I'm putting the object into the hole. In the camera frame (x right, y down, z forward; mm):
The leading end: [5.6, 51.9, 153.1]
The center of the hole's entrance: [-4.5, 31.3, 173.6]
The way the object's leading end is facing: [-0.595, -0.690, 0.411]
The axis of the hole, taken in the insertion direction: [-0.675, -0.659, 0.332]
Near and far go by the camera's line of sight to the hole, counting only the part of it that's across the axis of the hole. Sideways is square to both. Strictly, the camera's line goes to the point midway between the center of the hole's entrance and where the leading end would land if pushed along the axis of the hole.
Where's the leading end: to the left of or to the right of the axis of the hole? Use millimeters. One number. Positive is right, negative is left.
-9.7
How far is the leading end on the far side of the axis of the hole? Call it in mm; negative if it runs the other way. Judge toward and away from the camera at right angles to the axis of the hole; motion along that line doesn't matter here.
-10.6
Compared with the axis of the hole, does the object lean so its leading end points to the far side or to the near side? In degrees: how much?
far side, 4.1 deg
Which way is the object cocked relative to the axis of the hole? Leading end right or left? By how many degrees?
right, 5.3 deg
